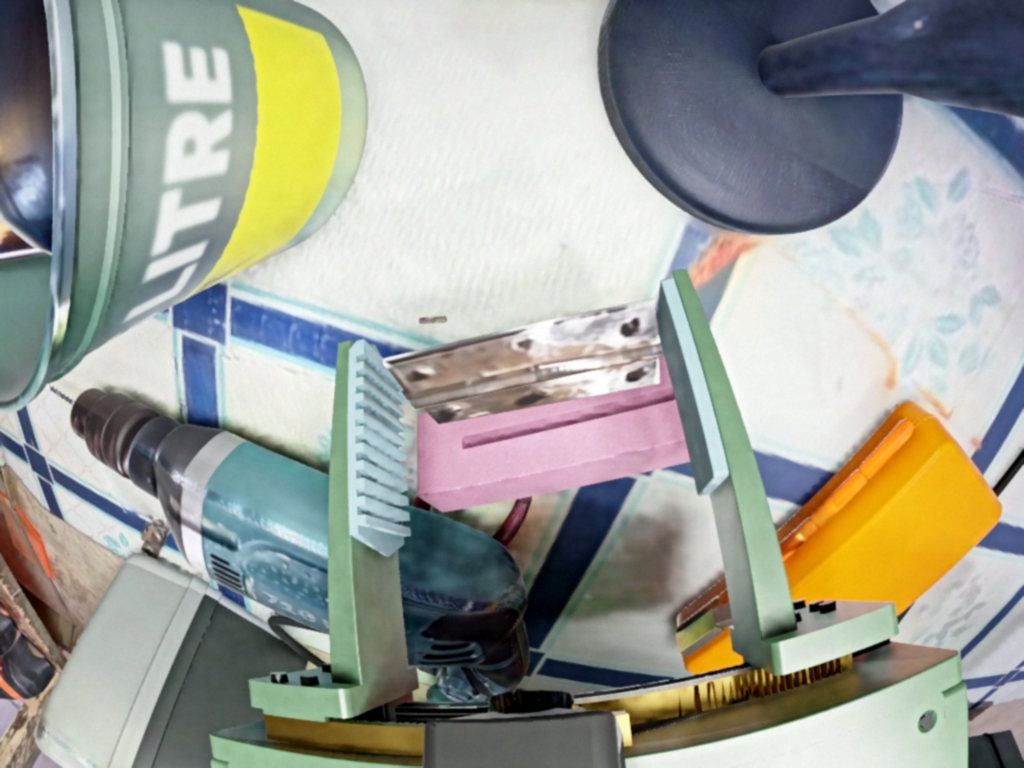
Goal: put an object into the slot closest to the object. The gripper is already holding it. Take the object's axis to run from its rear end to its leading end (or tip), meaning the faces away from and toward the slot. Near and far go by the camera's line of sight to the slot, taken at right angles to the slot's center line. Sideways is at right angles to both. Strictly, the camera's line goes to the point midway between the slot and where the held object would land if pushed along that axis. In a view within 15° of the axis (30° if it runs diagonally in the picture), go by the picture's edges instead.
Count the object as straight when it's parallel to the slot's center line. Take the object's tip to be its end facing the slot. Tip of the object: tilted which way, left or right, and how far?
5° to the left
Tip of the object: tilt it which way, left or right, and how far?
5° to the right
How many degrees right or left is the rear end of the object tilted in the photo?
5° right.
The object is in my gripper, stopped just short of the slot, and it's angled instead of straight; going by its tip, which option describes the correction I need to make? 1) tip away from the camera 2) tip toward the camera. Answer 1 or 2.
2
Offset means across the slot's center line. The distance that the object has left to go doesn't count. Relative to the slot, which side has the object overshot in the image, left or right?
Left
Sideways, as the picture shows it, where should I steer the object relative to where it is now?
Further right
